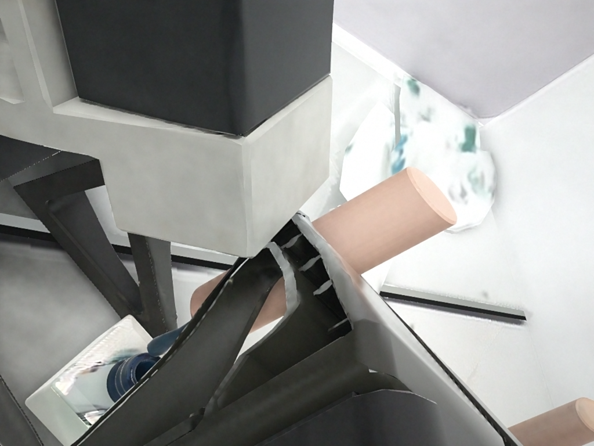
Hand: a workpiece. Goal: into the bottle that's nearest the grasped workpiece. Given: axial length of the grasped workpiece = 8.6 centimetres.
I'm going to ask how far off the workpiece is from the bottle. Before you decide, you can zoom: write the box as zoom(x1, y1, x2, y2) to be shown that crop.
zoom(100, 290, 210, 400)
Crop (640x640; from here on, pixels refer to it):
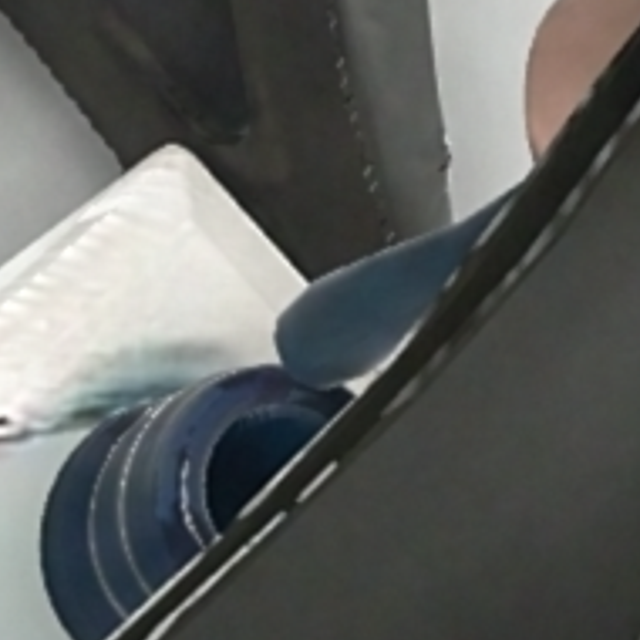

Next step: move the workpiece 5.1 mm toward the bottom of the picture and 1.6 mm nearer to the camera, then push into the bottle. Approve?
No. Tilt the workpiece's tail end 13.0 degrees nearer to the camera, pivoting on its leading end. Then make that move, and guide it straight in.
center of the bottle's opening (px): (290, 484)
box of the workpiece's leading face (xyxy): [258, 303, 341, 397]
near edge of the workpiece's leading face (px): (264, 369)
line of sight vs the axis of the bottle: 26.5 degrees
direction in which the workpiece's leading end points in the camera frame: [-0.74, 0.45, 0.49]
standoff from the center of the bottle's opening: 3.3 mm
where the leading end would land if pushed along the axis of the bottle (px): (270, 368)
